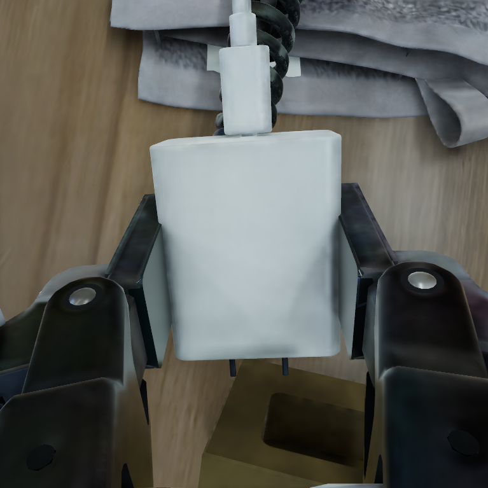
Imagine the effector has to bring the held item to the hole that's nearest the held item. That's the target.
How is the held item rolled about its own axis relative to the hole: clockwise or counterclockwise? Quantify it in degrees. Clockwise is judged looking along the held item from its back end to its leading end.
counterclockwise, 9°
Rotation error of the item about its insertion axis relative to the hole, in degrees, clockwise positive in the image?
-9
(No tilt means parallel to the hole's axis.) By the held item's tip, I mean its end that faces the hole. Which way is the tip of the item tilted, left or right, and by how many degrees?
Right, 11 degrees
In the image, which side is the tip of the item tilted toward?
Right
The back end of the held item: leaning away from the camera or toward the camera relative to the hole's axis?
toward
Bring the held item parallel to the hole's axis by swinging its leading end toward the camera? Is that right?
yes
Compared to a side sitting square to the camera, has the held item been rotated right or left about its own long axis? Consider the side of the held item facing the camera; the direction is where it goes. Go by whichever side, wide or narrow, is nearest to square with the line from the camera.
left
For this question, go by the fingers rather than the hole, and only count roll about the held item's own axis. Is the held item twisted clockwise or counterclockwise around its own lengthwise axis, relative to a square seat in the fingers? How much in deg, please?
clockwise, 1°
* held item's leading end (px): (259, 369)
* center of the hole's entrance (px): (342, 433)
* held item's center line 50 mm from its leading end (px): (247, 166)
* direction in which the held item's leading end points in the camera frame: [0.06, 0.95, 0.29]
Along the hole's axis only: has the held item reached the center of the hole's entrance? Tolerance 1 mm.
no
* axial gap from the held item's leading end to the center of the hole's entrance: 14.1 mm
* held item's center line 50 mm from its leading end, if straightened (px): (292, 167)
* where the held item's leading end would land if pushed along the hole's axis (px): (251, 417)
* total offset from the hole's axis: 23.2 mm
